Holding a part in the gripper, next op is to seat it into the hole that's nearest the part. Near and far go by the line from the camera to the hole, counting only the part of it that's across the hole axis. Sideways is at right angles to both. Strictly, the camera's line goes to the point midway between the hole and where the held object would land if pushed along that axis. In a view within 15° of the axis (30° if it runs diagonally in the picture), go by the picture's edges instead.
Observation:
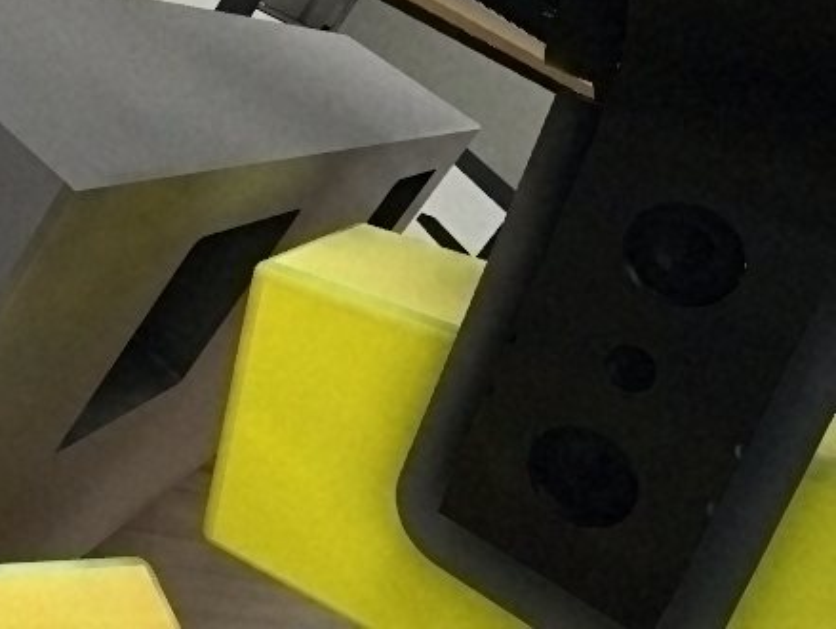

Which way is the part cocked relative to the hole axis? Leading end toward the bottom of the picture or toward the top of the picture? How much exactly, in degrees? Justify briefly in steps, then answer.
Leading end at [282, 362]
30 mm back along its center line: [581, 485]
If it were straight, that would be at [528, 582]
The difference has a component of 104.5 px toward the top of the picture
At about 10.71 px/mm, that's 104.5 / 10.71 = 9.8 mm
Its back end leans asin(9.8 / 30) = 19° that way, so its leading end points toward the bottom of the picture
Final answer: 19° down

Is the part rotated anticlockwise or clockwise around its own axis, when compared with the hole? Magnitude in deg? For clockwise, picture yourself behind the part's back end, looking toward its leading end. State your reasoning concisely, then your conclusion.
Across its leading end, its midline runs from [257, 484] to [308, 235]
Matched to the hole, that would run from [255, 486] to [310, 234]
So it's rolled about 2° anticlockwise
Final answer: 2° anticlockwise

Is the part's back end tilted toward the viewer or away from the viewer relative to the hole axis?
toward

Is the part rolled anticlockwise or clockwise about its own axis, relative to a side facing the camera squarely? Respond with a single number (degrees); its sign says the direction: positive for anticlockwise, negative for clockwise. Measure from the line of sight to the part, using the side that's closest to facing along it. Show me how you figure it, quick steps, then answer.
Across its leading end, its midline runs from [257, 484] to [308, 235]
Square to the camera, that would run from [237, 493] to [325, 237]
So it's rolled about 23° anticlockwise
Final answer: 23

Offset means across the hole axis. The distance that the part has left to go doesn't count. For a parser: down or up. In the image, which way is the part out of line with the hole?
up

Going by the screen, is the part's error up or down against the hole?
The error is up on the screen.

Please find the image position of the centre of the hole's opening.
[187, 321]

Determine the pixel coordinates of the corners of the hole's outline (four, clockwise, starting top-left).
[197, 238], [303, 207], [180, 382], [52, 455]

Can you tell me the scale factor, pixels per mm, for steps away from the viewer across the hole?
2.0

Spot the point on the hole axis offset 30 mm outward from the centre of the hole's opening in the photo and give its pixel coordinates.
[403, 521]

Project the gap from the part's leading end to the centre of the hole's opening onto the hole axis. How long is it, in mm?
11.2 mm

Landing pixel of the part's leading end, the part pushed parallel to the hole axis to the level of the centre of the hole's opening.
[206, 293]

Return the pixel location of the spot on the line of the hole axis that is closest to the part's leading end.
[262, 390]
